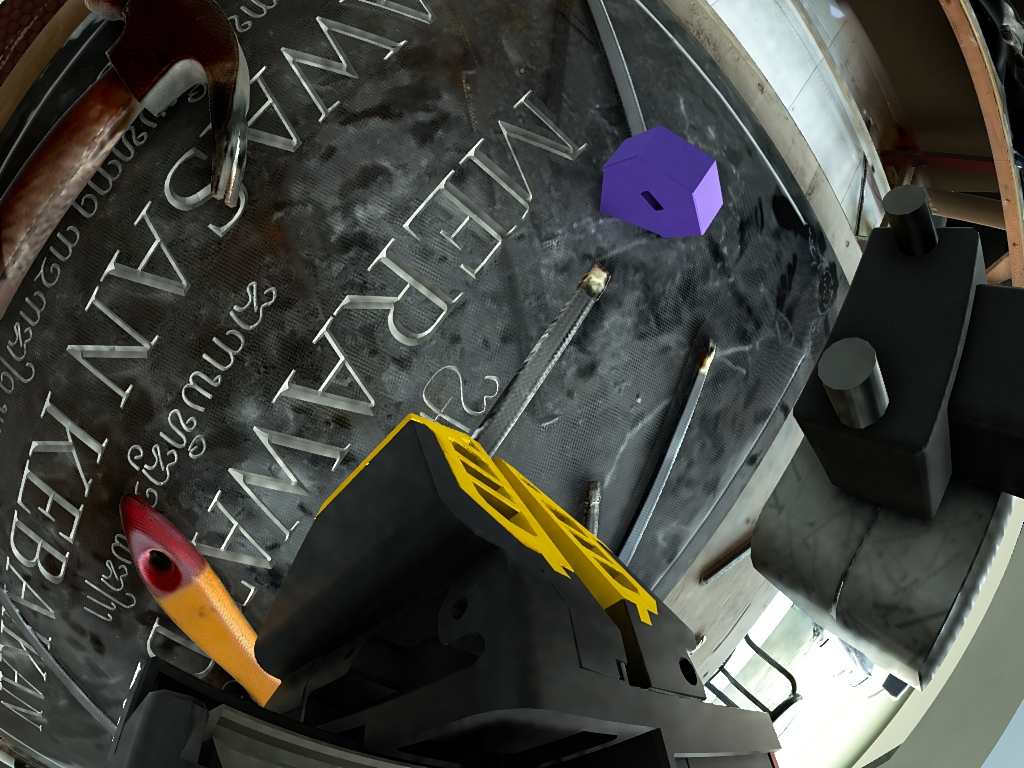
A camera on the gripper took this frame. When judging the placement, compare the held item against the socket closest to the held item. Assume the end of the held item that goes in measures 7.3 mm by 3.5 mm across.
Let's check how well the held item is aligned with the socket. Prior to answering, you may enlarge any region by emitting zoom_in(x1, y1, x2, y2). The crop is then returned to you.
zoom_in(510, 140, 710, 340)
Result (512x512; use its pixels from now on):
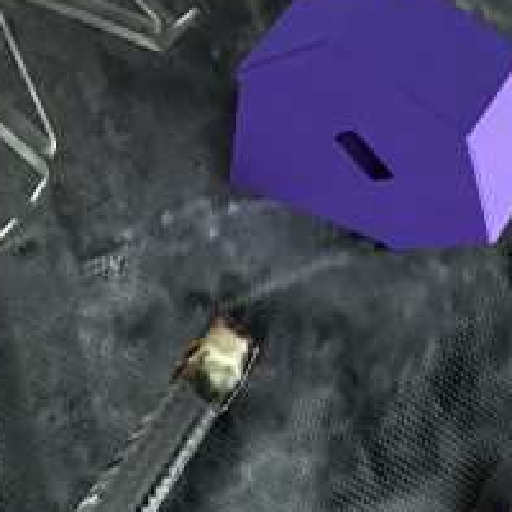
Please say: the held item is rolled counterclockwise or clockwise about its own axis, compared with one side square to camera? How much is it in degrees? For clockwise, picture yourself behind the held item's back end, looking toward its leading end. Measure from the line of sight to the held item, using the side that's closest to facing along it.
22 degrees clockwise
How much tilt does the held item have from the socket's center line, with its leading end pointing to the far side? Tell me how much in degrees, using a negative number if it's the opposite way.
9
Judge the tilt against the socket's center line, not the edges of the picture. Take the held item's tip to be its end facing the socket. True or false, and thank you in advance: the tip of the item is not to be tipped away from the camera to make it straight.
True
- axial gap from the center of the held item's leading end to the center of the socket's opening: 32.6 mm
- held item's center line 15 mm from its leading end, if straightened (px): [170, 425]
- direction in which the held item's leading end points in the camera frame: [0.56, -0.81, 0.19]
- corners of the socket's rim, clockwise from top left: [330, 134], [354, 129], [395, 177], [372, 181]
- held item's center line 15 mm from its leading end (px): [177, 422]
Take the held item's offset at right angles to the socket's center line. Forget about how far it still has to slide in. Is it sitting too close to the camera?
Yes
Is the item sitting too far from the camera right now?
No
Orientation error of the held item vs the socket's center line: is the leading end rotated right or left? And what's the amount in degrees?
2 degrees left
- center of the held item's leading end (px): [241, 329]
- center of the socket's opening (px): [363, 156]
